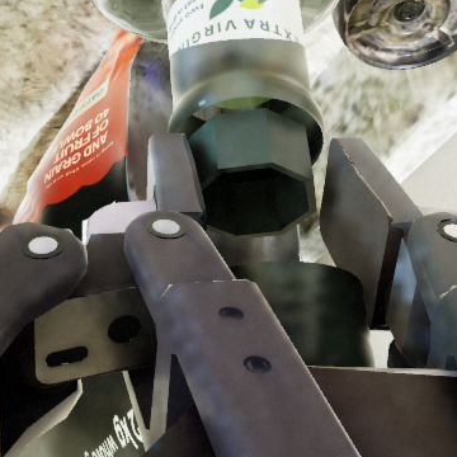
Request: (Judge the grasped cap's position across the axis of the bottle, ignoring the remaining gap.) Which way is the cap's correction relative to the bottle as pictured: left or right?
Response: Left
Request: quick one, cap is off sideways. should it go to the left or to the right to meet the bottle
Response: to the left
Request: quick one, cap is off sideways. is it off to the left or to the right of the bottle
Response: to the right
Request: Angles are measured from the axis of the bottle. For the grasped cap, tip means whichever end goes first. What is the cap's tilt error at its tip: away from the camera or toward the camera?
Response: The tip is off by 11° toward the camera.
